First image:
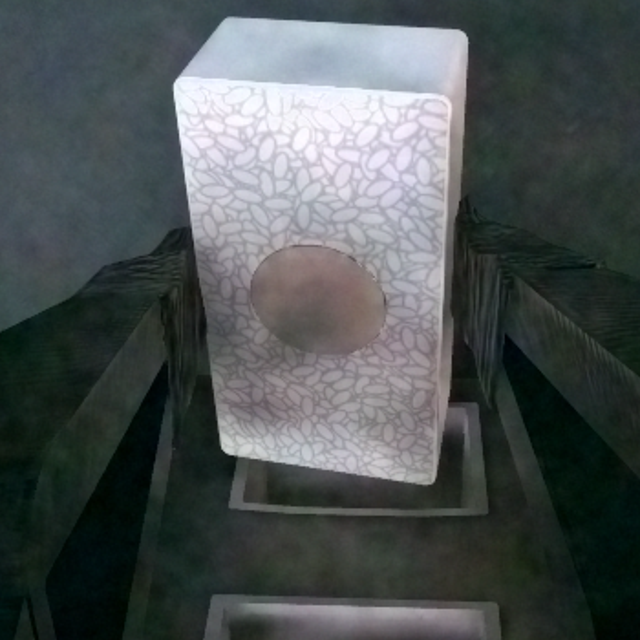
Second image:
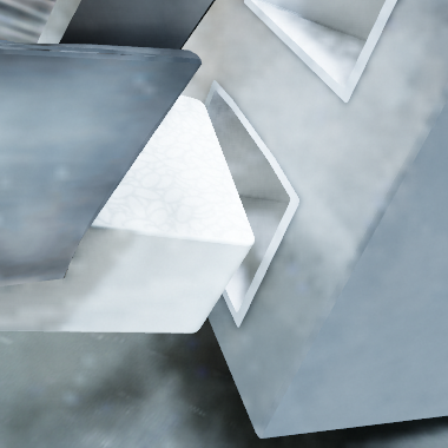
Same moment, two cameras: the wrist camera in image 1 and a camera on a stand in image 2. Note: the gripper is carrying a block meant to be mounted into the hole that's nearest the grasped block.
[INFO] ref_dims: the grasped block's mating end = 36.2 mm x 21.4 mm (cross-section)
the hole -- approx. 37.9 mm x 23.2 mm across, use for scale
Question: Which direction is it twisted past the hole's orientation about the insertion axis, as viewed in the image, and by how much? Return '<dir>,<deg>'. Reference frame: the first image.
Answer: clockwise,9

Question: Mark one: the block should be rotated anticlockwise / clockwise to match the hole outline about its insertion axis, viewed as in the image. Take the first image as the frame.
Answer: anticlockwise

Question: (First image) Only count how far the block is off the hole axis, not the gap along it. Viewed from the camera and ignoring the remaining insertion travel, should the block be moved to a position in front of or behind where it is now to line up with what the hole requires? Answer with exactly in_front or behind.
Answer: in_front

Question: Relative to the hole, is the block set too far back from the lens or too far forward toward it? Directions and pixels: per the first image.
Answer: Too far back from the lens, 2.6 mm.

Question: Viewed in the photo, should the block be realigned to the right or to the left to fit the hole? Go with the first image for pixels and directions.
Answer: Right

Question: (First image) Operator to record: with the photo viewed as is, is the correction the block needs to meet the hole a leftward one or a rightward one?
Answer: Rightward

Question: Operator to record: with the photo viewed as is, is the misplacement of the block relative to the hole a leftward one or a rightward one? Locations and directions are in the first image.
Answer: Leftward
